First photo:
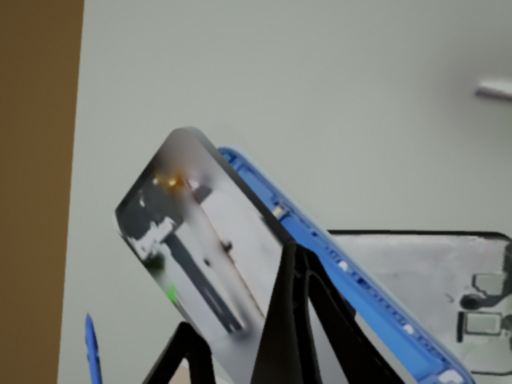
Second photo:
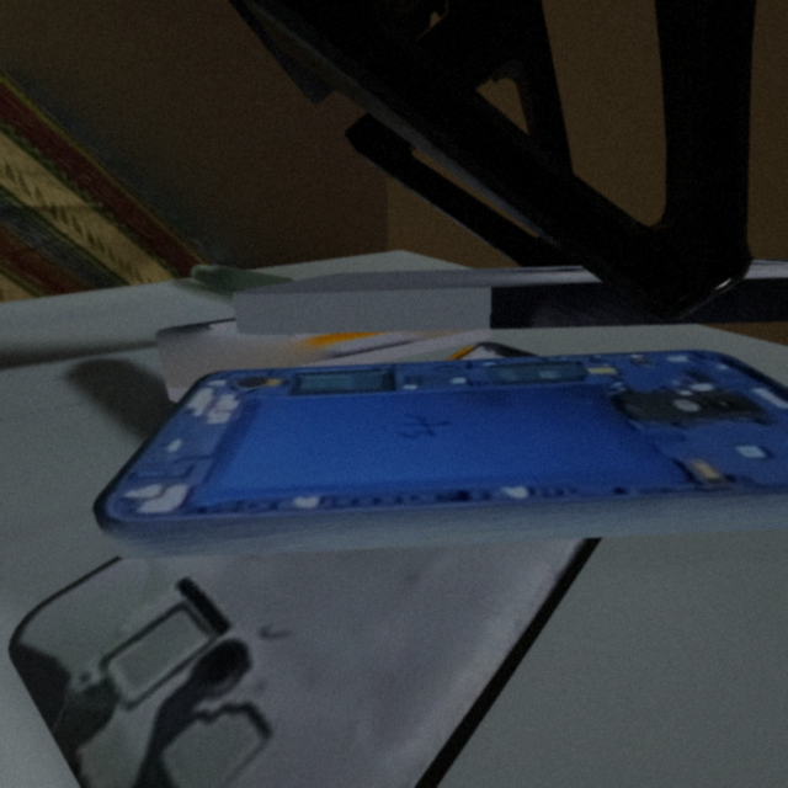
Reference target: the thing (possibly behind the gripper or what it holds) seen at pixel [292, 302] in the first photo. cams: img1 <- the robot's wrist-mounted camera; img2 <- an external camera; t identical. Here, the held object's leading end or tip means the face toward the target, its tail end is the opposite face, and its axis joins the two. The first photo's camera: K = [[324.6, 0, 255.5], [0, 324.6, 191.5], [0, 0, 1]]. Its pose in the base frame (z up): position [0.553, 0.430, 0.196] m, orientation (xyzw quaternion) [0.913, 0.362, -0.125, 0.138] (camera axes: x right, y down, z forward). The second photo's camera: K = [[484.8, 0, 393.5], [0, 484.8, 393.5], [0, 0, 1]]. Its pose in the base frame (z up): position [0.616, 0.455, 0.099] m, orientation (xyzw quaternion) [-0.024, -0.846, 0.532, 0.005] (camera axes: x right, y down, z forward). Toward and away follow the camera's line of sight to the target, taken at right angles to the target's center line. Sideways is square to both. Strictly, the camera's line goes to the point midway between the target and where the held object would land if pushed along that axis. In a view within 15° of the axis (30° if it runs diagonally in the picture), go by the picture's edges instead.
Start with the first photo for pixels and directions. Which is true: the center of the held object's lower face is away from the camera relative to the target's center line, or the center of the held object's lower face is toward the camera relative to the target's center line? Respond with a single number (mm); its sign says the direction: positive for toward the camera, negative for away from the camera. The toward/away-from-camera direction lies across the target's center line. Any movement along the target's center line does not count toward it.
7.9
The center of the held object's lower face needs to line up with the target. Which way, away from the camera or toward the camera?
away
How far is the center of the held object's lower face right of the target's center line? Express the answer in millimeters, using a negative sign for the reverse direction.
-19.1
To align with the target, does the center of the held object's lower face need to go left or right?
right
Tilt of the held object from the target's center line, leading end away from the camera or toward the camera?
toward
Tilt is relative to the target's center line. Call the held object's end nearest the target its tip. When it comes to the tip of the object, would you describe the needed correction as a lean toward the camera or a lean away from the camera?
Away
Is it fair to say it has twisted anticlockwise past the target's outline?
No
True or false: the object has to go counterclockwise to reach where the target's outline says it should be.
True.
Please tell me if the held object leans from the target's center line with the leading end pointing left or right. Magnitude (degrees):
right, 2°
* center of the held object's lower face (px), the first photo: x=249, y=296
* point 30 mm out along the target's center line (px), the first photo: x=277, y=334
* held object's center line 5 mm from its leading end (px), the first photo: x=244, y=302
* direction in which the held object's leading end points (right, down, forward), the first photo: [0.42, -0.28, 0.87]
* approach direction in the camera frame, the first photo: [0.33, -0.16, 0.93]
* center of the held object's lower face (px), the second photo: x=589, y=301
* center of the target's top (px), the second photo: x=491, y=410
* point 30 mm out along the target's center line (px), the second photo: x=500, y=299
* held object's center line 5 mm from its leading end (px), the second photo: x=591, y=279
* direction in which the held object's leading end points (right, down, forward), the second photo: [0.04, 0.96, 0.28]
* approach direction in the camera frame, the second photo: [0.02, 0.90, 0.43]
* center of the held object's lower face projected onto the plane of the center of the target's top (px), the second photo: x=571, y=413
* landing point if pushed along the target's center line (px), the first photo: x=268, y=270
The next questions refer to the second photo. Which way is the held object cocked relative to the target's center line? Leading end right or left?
right
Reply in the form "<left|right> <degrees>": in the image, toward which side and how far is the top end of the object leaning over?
left 4
